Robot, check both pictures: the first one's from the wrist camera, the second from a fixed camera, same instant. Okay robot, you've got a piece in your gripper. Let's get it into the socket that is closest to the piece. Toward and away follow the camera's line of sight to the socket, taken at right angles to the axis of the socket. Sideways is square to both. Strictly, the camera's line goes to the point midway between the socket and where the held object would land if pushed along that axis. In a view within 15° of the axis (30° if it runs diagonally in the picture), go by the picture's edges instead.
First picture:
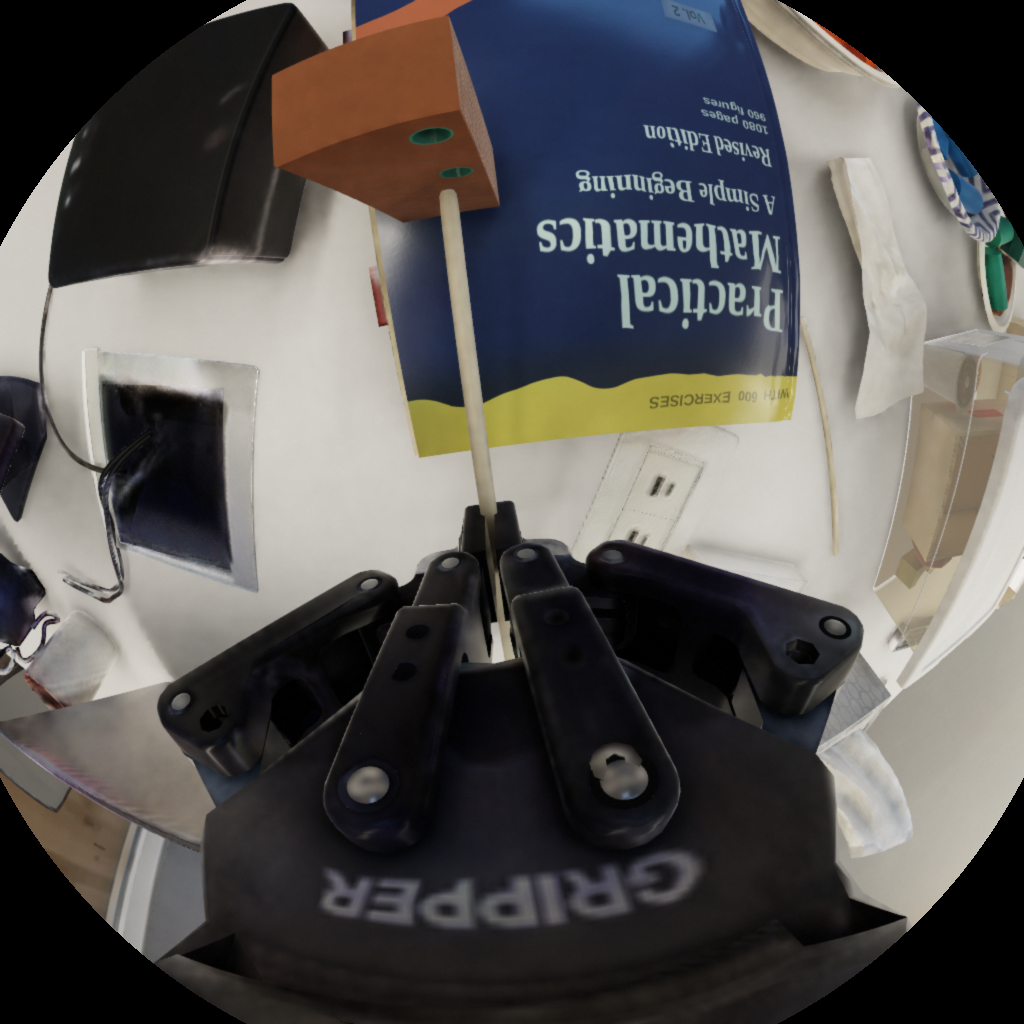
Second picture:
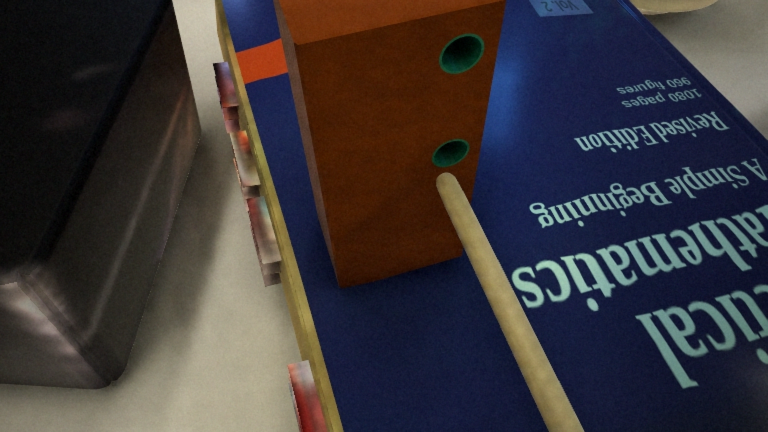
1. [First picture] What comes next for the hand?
Move the piece 0.0027 m right and 0.0024 m closer to the camera. Then slide it straight in.
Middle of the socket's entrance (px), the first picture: (456, 172)
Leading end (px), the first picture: (447, 191)
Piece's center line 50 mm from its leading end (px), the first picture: (469, 374)
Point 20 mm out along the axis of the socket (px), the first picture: (465, 244)
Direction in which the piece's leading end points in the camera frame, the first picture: [-0.10, -0.87, -0.49]
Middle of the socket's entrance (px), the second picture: (450, 153)
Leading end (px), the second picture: (443, 177)
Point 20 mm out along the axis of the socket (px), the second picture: (488, 228)
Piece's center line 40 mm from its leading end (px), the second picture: (527, 351)
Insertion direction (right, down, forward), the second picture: [-0.30, -0.78, 0.55]
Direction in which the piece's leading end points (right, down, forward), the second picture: [-0.29, -0.77, 0.57]
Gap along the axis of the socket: 0.0042 m
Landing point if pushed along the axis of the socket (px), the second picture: (436, 163)
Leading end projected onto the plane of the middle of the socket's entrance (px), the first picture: (445, 176)
